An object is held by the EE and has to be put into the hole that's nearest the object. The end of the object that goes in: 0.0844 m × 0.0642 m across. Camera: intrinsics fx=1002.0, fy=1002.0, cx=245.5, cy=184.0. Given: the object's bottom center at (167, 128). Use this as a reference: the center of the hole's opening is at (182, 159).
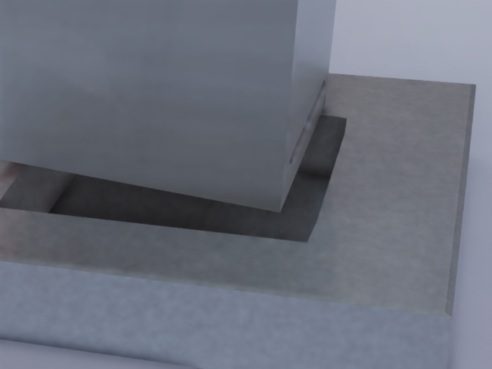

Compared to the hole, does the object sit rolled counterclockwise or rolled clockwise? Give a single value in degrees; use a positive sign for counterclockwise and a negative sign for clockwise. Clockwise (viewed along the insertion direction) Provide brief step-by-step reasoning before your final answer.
Across its bottom, its midline runs from (36, 105) to (304, 153)
Matched to the hole, that would run from (35, 106) to (305, 151)
So it's rolled about 1° clockwise
Answer: -1

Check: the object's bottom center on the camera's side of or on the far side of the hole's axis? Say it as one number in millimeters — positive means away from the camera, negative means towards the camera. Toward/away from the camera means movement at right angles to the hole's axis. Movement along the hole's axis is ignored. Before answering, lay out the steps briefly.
Bottom at (167, 128), hole at (182, 159)
Gap along the axis ≈ 4.7 mm
Pushed straight in, it lands at (168, 142)
Its miss has a component of 18.0 px away from the camera
Scale that way ≈ 1.72 px/mm
Offset = 18.0 / 1.72 = 10.5 mm
Answer: +10.5

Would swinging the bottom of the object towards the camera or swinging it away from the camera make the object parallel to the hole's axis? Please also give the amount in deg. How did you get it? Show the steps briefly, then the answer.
If it were straight, the object would be seen about 61° from end-on
It's seen about 60° from end-on
Its rear end leans 61 - 60 = 1° towards the camera, so its bottom points away from the camera
Answer: Towards, 1°

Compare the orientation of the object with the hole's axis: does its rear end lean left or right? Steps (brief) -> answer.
Bottom at (167, 128)
30 mm back along its center line: (168, 35)
If it were straight, that would be at (159, 34)
The difference has a component of 8.9 px right
At about 3.6 px/mm, that's 8.9 / 3.6 = 2.5 mm
Its rear end leans asin(2.5 / 30) = 5° that way, so its bottom points left
Answer: Right
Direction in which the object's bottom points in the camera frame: [-0.05, 0.84, 0.55]
